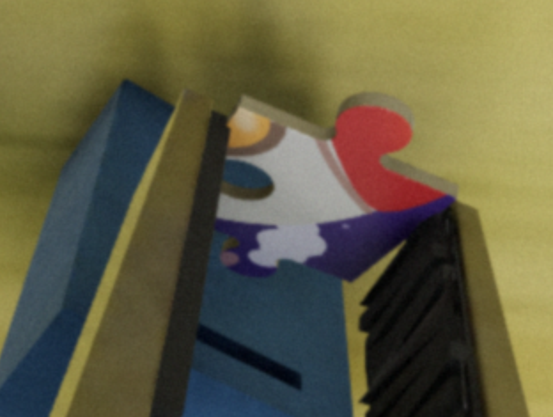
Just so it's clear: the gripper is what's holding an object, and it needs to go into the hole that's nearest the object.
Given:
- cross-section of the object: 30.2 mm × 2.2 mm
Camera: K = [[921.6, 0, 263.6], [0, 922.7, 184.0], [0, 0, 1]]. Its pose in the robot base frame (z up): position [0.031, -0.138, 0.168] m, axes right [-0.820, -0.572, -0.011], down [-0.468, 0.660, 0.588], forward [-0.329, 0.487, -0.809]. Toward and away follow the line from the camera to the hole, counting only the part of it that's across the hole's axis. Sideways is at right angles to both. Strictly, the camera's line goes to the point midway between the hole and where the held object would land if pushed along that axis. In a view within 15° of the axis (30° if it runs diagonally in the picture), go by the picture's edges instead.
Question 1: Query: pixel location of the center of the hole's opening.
[223, 344]

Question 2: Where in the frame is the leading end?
[239, 267]

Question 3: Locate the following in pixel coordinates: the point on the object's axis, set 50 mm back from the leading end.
[388, 109]

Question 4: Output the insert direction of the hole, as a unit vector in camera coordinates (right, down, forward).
[-0.57, 0.66, 0.49]

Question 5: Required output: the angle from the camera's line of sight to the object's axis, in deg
30 degrees

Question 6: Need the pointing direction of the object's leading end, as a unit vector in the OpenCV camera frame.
[-0.36, 0.44, 0.82]

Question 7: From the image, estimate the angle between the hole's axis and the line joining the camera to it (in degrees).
52 degrees

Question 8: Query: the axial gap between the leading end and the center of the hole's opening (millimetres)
12.8 mm

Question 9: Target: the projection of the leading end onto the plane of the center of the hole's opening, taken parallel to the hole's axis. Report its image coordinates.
[196, 315]

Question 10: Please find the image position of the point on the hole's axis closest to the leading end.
[268, 297]

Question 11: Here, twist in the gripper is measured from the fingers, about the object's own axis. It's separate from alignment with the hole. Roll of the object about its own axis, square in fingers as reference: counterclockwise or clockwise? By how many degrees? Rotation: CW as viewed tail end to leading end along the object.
0 degrees

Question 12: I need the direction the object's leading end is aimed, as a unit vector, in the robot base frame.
[-0.18, 0.90, -0.40]

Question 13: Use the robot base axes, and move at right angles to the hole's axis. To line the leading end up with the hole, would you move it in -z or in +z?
+z

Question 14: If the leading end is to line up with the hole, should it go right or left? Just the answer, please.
Right

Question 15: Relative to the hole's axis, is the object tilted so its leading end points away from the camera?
Yes

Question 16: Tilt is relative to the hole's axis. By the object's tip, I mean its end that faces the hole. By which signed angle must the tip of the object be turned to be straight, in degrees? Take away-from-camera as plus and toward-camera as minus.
-26°

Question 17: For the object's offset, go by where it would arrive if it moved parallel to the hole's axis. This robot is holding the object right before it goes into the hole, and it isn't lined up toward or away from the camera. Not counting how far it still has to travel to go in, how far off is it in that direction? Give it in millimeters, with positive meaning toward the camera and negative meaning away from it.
-0.7 mm

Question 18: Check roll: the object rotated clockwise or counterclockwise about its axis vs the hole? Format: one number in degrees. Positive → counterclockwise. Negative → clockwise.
0

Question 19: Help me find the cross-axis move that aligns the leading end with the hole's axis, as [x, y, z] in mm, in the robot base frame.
[-5.5, 0.0, 3.5]
